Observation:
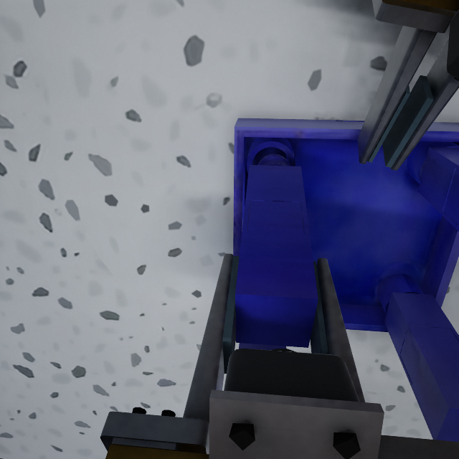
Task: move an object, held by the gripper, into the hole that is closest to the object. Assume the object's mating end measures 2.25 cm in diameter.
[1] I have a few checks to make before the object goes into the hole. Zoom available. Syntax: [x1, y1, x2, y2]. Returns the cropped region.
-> [200, 130, 320, 250]
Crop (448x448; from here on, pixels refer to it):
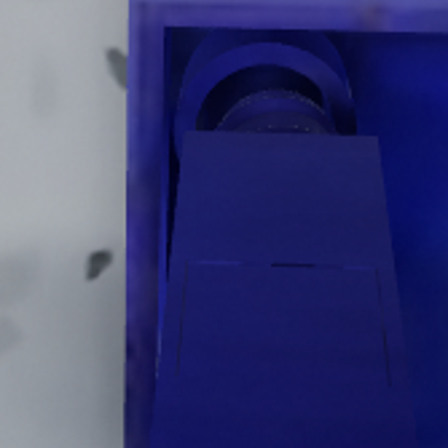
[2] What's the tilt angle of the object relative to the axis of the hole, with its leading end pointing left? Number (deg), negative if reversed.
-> -1
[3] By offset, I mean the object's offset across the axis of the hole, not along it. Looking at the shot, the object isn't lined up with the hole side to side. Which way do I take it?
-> Left
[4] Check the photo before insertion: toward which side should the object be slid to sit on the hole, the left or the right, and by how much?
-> The left, 2 mm
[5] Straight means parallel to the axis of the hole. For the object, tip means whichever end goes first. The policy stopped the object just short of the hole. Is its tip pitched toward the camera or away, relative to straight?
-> Its tip is pitched toward the camera.
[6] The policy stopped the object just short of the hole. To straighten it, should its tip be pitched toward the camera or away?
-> Its tip should be pitched away from the camera.
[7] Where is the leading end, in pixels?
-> (274, 141)
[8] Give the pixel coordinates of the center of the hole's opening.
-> (264, 133)
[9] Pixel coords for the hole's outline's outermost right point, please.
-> (335, 130)
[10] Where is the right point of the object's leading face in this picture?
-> (334, 138)
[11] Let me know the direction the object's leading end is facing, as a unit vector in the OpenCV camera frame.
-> [0.09, -0.61, 0.79]
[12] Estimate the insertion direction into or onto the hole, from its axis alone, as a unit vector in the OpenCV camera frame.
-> [0.10, -0.45, 0.89]
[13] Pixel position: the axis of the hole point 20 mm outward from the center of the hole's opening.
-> (265, 168)
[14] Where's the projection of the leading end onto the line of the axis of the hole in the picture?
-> (264, 141)
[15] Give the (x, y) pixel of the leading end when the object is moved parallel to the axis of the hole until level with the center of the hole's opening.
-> (274, 133)
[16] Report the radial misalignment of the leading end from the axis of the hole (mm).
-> 2 mm
